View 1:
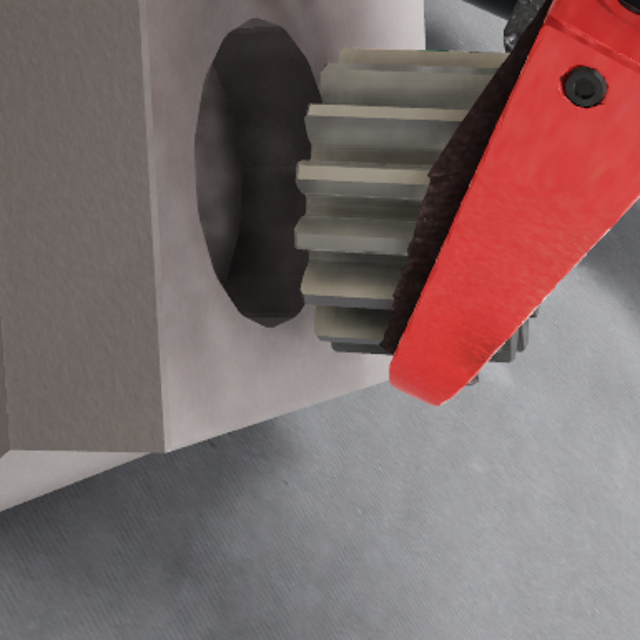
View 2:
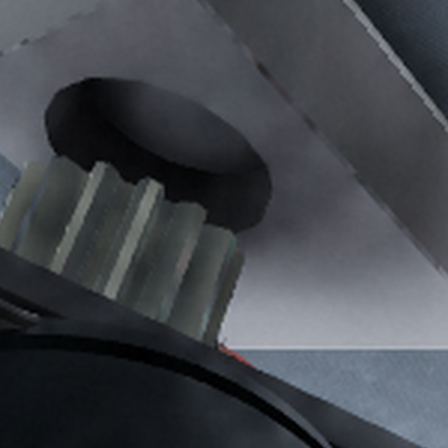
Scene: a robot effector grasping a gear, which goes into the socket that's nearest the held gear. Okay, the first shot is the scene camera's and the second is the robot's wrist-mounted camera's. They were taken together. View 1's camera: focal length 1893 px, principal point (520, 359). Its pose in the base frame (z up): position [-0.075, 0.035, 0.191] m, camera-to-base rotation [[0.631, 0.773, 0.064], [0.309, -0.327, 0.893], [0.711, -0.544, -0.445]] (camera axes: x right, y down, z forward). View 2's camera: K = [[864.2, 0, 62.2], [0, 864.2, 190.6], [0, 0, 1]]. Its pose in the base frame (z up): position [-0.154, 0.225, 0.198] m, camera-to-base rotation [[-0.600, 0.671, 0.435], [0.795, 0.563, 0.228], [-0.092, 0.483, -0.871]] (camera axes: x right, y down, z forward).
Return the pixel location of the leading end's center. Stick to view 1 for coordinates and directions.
(342, 200)

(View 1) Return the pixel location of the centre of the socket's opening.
(269, 173)

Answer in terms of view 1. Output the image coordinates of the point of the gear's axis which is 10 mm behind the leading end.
(411, 203)

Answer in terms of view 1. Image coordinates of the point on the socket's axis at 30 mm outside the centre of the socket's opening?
(469, 167)

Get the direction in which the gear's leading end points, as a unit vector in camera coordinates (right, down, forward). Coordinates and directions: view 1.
[-0.98, -0.06, 0.21]

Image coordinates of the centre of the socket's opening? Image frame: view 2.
(154, 163)

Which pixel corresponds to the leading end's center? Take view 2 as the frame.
(128, 220)

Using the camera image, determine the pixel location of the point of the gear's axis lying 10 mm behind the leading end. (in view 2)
(107, 270)

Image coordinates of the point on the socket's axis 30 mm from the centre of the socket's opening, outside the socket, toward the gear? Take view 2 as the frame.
(84, 307)

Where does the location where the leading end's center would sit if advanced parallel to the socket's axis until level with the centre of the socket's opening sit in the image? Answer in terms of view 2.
(149, 177)

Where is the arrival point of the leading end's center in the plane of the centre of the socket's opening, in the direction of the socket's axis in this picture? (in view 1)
(280, 202)

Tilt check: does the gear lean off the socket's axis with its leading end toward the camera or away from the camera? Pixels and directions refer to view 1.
Toward

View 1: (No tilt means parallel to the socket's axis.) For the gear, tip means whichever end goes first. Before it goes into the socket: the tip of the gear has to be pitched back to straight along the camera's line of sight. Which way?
Away from the lens

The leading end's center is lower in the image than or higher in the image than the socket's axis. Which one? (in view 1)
Lower

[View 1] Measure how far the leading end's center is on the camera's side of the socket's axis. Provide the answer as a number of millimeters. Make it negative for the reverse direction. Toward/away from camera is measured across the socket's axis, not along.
-3

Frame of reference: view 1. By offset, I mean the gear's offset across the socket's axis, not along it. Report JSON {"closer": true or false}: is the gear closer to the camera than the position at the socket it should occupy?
{"closer": false}
